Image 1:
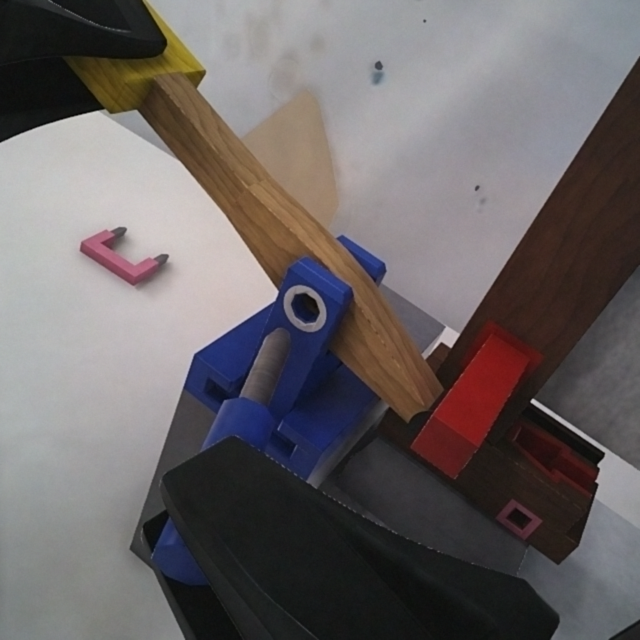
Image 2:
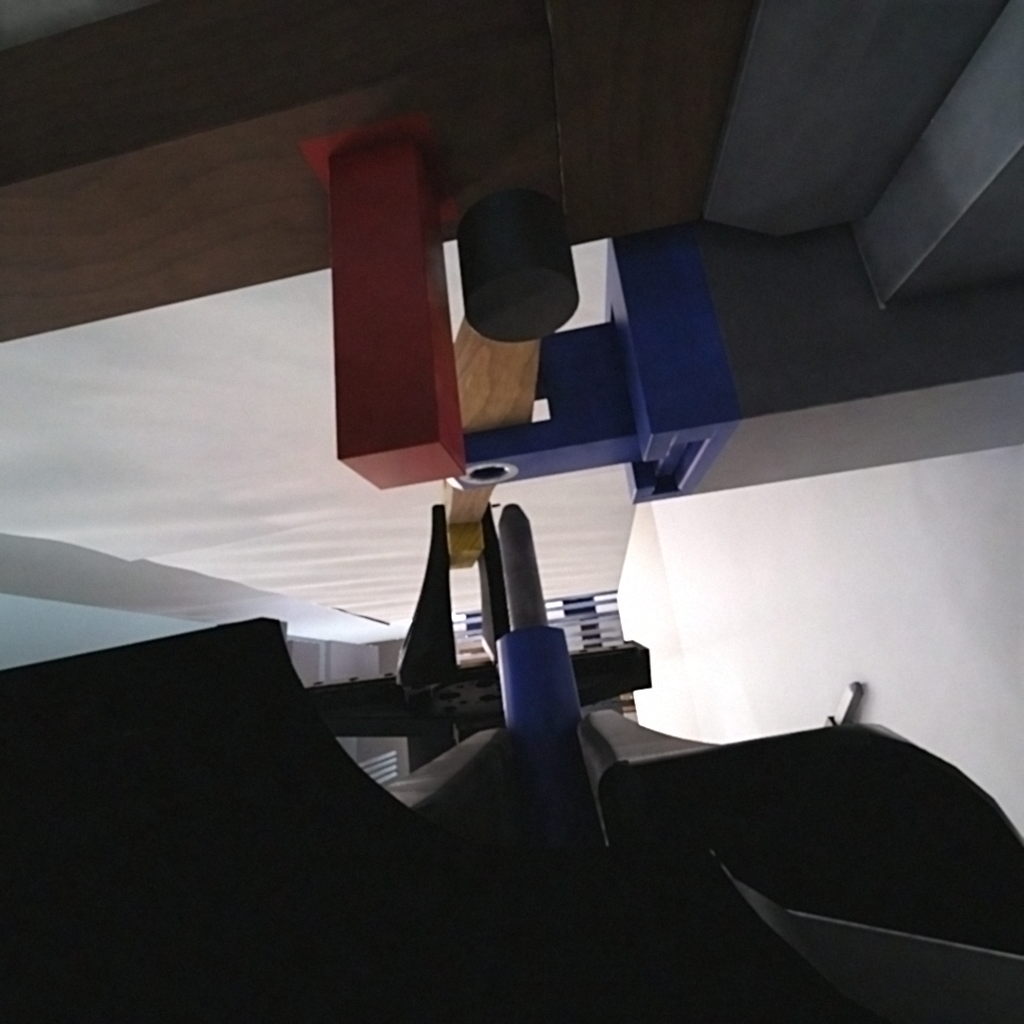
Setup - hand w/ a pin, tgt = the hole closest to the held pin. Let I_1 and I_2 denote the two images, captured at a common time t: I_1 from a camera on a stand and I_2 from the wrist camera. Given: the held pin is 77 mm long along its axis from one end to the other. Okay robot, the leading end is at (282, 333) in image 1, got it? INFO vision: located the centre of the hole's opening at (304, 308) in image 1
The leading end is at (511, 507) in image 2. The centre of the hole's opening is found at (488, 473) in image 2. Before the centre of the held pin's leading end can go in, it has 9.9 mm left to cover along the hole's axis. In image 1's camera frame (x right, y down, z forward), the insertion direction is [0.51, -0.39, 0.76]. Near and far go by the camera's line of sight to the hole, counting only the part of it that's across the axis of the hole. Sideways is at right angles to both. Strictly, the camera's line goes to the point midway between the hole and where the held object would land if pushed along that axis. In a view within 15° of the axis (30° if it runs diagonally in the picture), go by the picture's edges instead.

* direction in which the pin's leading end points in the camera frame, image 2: [-0.13, -0.81, 0.58]
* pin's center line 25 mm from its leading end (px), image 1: (257, 392)
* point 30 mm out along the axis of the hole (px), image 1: (245, 351)
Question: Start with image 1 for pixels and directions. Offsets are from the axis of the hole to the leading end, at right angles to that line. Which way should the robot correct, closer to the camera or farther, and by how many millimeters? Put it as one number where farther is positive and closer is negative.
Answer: -4 mm
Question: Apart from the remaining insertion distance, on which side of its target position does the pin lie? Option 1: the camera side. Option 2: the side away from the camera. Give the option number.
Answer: 2
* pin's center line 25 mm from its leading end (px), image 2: (525, 599)
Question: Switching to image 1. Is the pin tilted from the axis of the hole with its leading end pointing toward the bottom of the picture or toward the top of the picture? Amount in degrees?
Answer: 20.2 degrees up
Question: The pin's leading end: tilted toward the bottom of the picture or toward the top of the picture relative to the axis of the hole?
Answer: up
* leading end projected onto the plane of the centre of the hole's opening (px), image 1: (300, 320)
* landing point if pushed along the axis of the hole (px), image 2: (506, 470)
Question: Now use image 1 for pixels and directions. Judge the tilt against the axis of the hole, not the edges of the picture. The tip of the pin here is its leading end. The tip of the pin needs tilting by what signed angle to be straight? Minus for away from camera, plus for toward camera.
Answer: +5.3°
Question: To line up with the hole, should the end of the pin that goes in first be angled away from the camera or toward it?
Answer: toward
